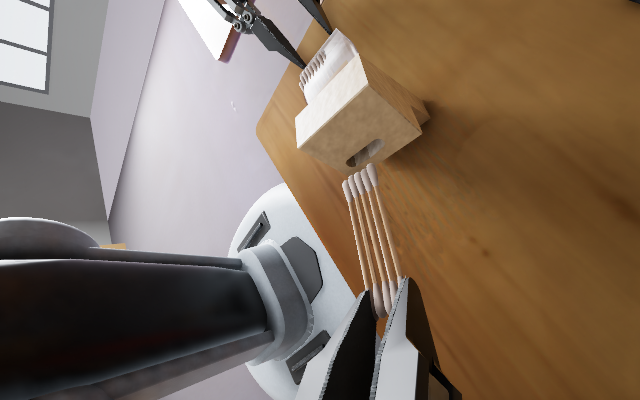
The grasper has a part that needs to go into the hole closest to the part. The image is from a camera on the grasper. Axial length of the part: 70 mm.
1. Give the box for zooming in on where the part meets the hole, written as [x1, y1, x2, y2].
[240, 80, 490, 330]
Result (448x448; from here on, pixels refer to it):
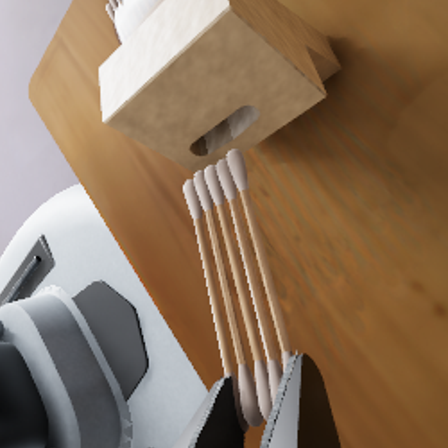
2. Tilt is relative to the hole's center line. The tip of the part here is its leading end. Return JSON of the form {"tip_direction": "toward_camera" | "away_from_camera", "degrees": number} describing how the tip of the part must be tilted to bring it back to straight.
{"tip_direction": "away_from_camera", "degrees": 5}
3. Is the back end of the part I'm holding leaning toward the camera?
No.
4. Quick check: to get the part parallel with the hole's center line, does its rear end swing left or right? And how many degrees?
0°
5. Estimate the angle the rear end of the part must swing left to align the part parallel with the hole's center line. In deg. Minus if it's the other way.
0
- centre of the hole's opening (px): (224, 132)
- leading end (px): (211, 164)
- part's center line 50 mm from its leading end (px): (252, 336)
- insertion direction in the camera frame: [-0.10, -0.83, 0.55]
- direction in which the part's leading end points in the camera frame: [-0.12, -0.87, 0.48]
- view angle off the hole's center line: 49°
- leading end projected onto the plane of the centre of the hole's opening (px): (204, 132)
